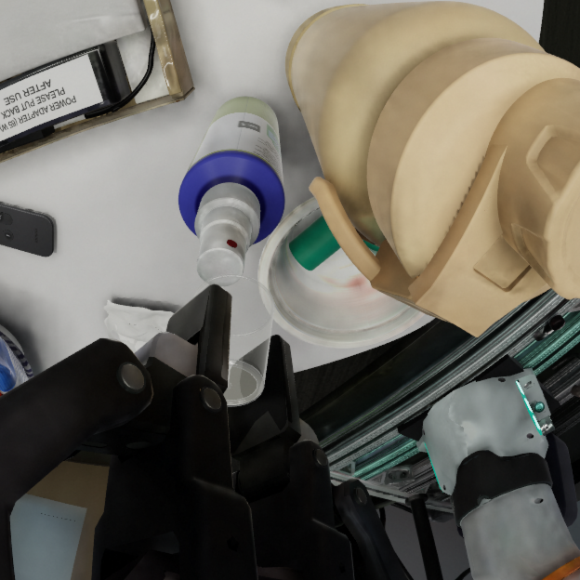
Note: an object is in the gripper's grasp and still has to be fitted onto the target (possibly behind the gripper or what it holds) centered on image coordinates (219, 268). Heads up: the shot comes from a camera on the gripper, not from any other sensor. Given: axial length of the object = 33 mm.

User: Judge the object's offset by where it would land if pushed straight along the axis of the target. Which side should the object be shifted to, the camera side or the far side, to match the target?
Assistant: The camera side, 2.0 mm.

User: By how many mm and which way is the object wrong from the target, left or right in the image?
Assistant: 6.4 mm right

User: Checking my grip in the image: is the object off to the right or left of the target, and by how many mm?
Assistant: Right, 6.4 mm
